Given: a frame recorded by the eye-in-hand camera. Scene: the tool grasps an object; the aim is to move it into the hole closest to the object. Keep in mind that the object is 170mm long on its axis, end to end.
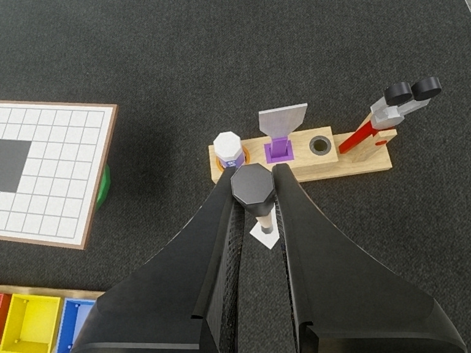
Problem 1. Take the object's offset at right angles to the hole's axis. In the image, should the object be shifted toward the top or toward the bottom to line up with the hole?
Toward the bottom
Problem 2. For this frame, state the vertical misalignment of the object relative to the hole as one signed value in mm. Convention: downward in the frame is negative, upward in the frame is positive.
+3.5 mm
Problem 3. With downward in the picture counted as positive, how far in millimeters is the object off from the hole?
-3.5 mm
